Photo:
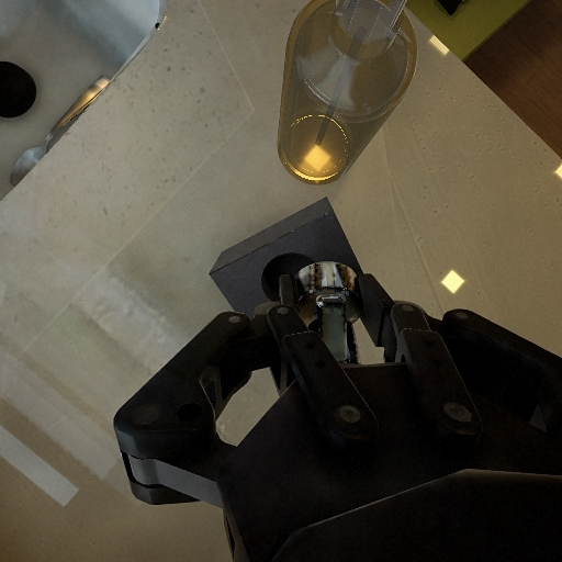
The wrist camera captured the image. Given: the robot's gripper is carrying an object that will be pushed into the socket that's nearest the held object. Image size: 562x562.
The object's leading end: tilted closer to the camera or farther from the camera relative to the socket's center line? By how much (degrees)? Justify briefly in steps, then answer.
If it were straight, the object would be seen about 26° from end-on
It's seen about 47° from end-on
Its back end leans 47 - 26 = 21° farther from the camera, so its leading end points closer to the camera
Answer: Closer, 21 deg

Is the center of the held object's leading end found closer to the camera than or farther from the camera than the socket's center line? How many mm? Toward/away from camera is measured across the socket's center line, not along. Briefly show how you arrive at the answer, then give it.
Leading end at (324, 284), socket at (292, 281)
Gap along the axis ≈ 15.2 mm
Pushed straight in, it lands at (322, 273)
Its miss has a component of 5.8 px closer to the camera
Scale that way ≈ 1.53 px/mm
Offset = 5.8 / 1.53 = 3.8 mm
Answer: Closer, 3.8 mm

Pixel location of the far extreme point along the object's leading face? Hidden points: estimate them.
(325, 305)

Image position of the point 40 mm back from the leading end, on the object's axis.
(331, 348)

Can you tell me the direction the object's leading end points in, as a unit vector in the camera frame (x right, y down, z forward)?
[0.01, -0.72, 0.69]

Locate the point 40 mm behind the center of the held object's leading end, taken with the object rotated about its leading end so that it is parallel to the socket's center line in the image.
(332, 324)
